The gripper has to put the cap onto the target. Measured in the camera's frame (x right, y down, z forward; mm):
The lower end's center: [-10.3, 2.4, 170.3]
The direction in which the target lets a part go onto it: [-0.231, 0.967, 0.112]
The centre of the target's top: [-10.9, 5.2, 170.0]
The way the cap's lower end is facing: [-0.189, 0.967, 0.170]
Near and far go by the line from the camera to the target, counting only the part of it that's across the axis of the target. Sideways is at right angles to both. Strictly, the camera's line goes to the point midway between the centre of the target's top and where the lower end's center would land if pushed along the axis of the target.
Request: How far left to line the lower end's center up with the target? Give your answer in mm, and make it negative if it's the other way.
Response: -0.1
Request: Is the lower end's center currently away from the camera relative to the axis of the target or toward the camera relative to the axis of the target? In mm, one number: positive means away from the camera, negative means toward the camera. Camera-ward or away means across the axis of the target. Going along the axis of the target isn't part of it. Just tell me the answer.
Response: 0.6
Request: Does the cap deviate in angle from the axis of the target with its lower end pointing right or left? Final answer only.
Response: Right
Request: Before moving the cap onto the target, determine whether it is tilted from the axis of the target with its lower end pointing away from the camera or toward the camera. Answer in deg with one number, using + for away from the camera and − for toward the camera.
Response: 3
